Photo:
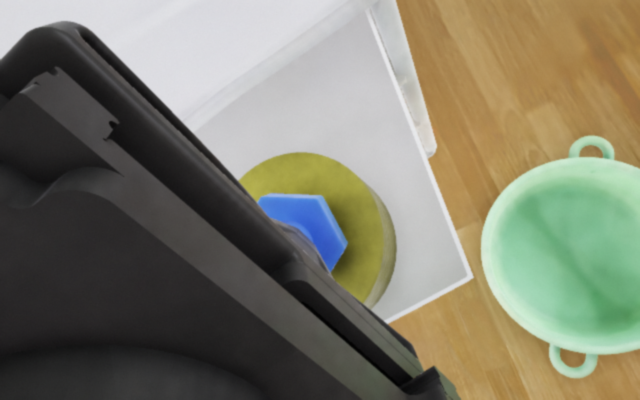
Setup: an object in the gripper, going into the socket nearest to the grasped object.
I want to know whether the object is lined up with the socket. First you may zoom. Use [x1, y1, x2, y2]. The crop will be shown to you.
[230, 150, 430, 350]
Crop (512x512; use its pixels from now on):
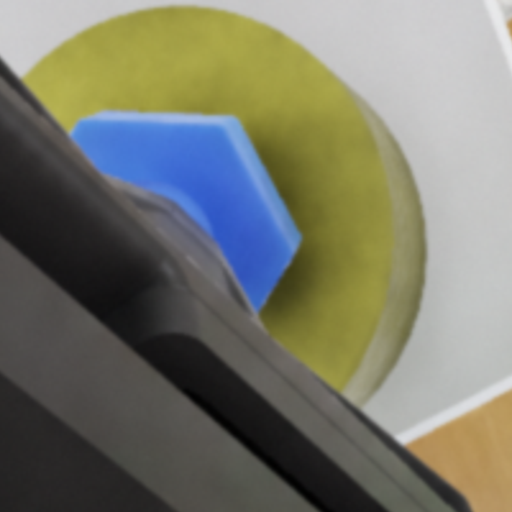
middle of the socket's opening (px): [156, 236]
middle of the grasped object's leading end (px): [167, 230]
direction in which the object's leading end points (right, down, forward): [0.17, -0.11, 0.98]
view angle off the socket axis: 24°
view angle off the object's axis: 18°
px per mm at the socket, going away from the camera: 4.8
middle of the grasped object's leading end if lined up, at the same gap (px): [136, 232]
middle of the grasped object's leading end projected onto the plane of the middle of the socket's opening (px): [186, 234]

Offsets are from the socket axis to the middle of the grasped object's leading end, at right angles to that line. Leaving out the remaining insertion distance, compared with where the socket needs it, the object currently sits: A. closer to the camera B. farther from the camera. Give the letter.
A

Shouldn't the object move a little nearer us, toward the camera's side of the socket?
No

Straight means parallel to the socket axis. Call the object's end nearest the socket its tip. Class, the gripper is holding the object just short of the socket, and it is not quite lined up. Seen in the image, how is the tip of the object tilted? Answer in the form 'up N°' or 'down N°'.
up 14°

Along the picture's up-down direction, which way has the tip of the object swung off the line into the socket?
Upward

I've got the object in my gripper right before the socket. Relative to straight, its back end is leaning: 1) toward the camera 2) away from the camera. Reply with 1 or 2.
1
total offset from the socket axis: 6 mm
